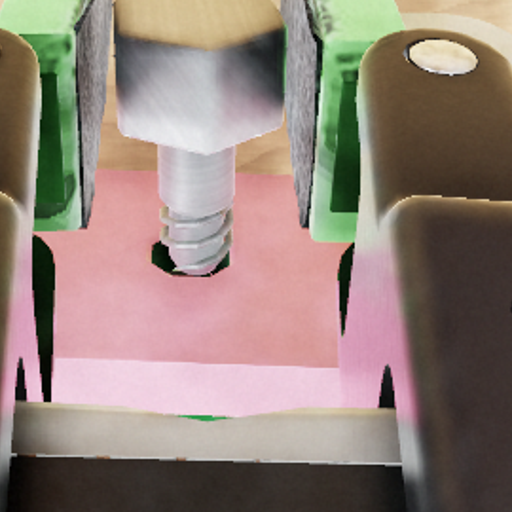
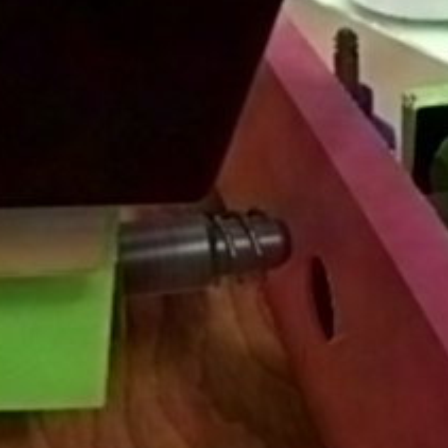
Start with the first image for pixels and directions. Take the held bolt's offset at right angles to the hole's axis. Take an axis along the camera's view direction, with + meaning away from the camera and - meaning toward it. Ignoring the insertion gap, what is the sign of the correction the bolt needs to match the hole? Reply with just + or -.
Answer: +
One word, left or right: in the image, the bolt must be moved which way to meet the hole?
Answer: left
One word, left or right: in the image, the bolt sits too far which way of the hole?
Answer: right
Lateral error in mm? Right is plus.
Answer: 0.8 mm
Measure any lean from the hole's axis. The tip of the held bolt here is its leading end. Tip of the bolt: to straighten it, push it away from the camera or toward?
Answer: Toward
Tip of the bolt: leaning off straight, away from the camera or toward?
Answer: Away
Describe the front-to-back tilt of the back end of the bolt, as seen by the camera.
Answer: Leaning toward the camera
